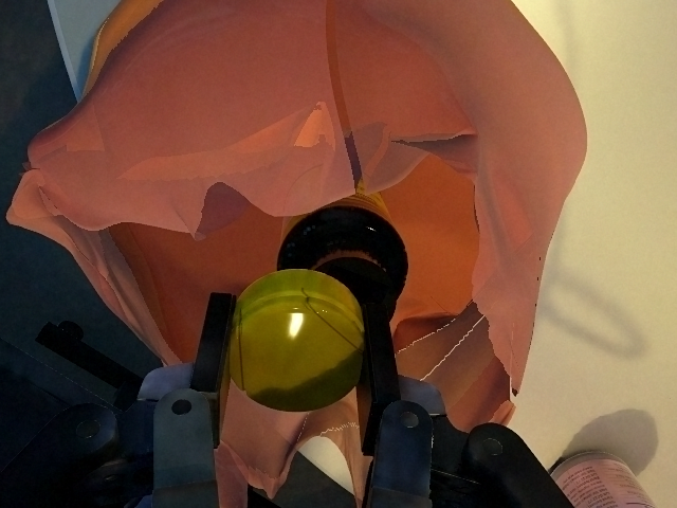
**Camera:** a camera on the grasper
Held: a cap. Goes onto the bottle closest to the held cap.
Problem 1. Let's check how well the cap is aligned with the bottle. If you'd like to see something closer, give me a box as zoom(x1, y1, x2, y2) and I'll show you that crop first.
zoom(70, 90, 430, 450)
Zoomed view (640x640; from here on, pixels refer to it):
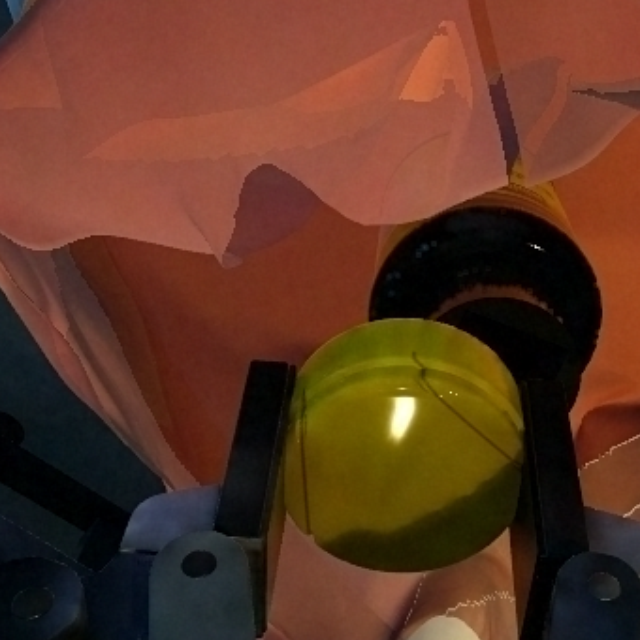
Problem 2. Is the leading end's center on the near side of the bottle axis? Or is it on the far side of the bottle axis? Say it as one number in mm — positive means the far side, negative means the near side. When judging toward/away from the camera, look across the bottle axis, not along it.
-2
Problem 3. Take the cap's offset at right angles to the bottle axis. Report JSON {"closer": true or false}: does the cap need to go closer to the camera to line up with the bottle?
{"closer": false}
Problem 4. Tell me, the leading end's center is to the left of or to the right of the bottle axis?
Left
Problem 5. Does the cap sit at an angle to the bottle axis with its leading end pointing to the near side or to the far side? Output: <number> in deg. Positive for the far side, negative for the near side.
-7.1
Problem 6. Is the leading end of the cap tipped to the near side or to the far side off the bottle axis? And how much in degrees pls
Near side, 7.1 degrees
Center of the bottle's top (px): (494, 377)
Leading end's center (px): (405, 418)
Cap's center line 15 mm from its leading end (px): (403, 475)
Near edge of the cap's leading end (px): (396, 318)
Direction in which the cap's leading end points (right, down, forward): [-0.04, -0.48, 0.88]
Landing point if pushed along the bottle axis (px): (407, 375)
